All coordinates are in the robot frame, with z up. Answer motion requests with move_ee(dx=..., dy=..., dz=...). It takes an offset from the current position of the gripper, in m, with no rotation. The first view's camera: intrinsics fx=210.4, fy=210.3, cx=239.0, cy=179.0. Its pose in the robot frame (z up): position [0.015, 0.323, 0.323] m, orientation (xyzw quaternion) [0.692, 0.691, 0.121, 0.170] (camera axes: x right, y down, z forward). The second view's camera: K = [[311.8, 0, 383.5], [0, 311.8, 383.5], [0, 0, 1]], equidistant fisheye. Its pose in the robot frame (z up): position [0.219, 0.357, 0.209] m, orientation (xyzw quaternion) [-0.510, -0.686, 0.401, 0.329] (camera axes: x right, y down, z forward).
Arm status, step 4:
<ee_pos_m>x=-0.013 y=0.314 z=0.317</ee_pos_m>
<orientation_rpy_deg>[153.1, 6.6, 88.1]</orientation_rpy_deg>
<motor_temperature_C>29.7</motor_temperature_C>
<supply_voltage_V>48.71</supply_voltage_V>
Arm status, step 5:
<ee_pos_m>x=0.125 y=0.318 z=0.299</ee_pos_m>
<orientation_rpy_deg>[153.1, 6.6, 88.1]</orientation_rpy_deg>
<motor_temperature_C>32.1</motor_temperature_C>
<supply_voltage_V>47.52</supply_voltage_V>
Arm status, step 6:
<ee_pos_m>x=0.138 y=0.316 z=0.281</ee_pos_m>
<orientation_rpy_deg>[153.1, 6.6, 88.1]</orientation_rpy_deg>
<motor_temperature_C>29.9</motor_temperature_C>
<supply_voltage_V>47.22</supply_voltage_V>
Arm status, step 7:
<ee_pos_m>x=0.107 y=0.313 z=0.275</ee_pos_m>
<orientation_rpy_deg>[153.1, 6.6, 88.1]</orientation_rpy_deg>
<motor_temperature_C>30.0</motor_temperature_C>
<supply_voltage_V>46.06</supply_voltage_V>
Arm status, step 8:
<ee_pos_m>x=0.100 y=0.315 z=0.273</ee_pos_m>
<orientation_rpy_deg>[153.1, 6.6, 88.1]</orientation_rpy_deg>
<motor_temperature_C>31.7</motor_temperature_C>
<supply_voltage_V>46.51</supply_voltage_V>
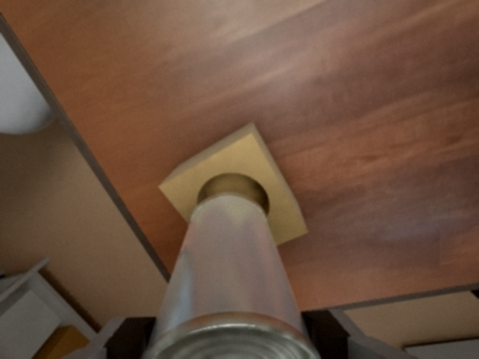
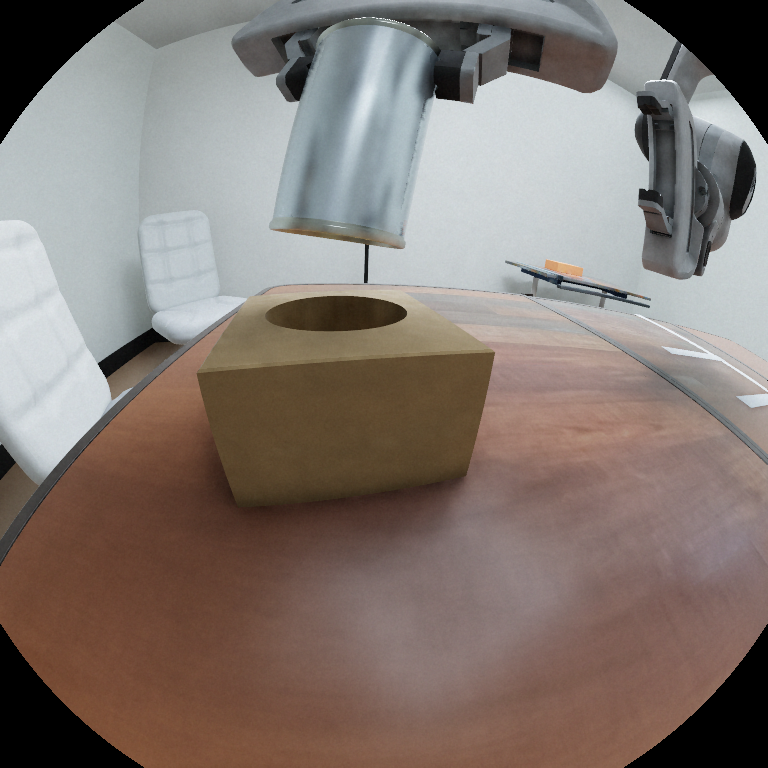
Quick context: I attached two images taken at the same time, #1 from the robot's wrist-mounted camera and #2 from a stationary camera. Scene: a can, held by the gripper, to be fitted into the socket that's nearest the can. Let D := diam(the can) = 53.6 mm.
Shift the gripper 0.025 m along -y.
move_ee(dx=0.000, dy=-0.025, dz=0.000)

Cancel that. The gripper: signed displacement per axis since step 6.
x=-0.038 y=-0.001 z=-0.008
